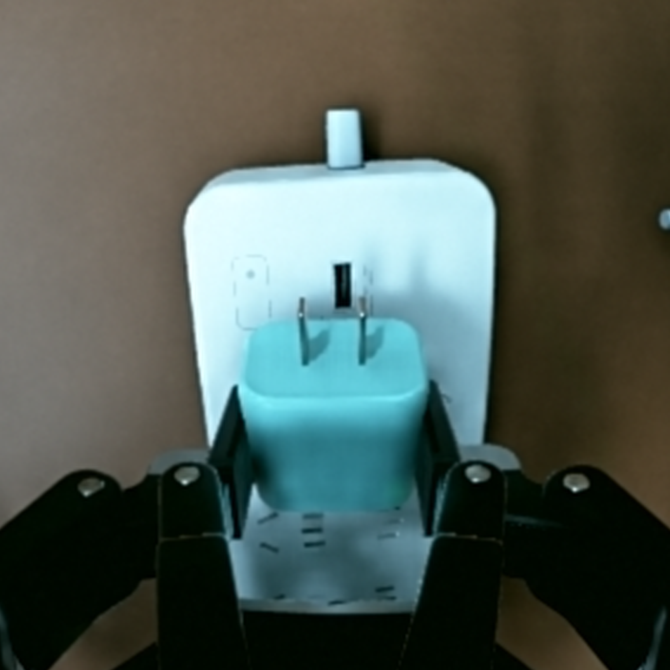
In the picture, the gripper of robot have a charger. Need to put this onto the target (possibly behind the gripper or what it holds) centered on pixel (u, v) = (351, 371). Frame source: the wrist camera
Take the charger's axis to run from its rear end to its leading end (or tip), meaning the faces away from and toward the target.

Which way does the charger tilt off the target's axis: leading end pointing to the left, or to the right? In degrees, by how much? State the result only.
Right, 12°
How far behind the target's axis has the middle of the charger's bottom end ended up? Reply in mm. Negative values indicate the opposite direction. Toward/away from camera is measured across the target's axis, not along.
-5
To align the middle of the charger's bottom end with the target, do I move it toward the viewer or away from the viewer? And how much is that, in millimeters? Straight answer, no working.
Away, 5 mm
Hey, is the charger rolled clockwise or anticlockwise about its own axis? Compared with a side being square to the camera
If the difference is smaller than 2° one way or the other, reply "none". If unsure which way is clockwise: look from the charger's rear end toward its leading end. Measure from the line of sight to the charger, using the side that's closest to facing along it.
none
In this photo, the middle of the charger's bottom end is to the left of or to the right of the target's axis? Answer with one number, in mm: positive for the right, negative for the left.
-5
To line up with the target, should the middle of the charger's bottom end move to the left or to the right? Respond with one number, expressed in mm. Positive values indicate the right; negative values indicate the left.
+5
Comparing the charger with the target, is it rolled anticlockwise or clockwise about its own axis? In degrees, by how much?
0°
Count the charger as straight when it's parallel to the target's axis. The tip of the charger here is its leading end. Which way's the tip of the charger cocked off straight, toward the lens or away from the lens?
Toward
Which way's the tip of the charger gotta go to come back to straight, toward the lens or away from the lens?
Away
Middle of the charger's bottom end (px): (334, 378)
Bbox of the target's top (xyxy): [180, 172, 496, 531]
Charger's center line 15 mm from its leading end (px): (334, 420)
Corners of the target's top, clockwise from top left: (180, 190), (496, 172), (478, 503), (222, 531)
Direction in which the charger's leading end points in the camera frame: [0.06, -0.55, 0.83]
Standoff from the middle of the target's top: 12 mm
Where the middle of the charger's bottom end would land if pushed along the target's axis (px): (329, 361)
